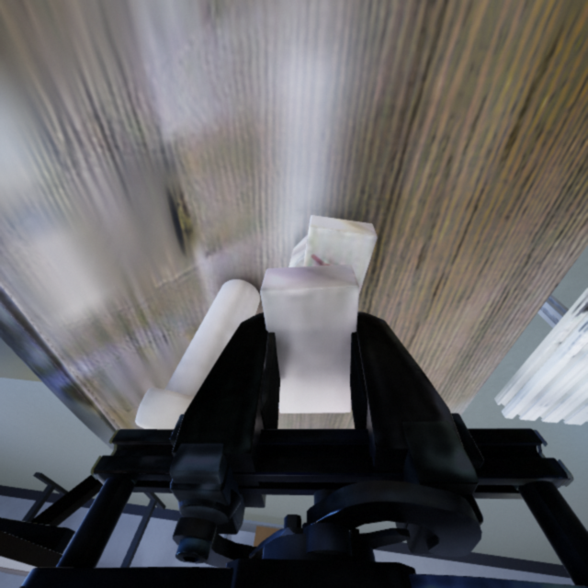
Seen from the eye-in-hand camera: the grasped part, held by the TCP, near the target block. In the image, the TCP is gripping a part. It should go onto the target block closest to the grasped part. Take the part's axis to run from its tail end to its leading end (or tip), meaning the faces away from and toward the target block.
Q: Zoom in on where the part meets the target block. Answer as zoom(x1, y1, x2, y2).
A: zoom(190, 160, 480, 450)
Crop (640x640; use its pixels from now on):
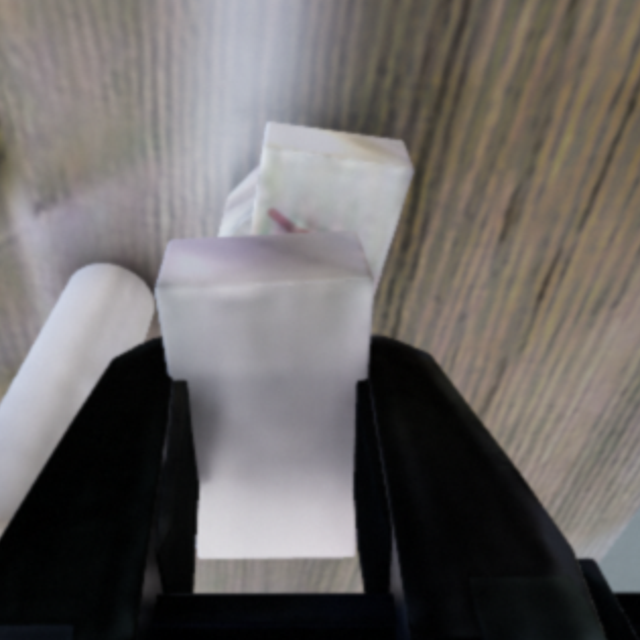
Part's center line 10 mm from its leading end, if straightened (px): (265, 424)
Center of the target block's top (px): (310, 285)

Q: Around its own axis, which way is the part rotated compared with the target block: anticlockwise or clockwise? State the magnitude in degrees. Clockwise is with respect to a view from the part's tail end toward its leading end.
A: 11° anticlockwise

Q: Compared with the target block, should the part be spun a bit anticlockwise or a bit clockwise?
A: clockwise
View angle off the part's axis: 40°
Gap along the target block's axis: 29.0 mm
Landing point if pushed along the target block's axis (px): (275, 287)

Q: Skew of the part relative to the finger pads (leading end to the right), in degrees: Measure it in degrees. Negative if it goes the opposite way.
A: 0

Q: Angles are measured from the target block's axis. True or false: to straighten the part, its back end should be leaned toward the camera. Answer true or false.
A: false

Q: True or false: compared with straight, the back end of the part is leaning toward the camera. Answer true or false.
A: true
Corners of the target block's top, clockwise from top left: (263, 146), (419, 170), (345, 390), (228, 371)

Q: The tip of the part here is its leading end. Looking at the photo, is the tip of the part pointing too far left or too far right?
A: It's pointing too far left.

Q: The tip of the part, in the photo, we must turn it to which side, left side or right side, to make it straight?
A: right

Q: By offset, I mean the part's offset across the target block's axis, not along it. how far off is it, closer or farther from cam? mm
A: farther, 0.9 mm
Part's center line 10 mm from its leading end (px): (270, 421)

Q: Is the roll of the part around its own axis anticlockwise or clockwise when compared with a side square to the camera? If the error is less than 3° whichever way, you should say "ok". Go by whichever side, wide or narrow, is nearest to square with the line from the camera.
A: ok
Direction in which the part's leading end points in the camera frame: [0.04, -0.52, 0.85]
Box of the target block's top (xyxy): [228, 146, 419, 390]
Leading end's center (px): (268, 381)
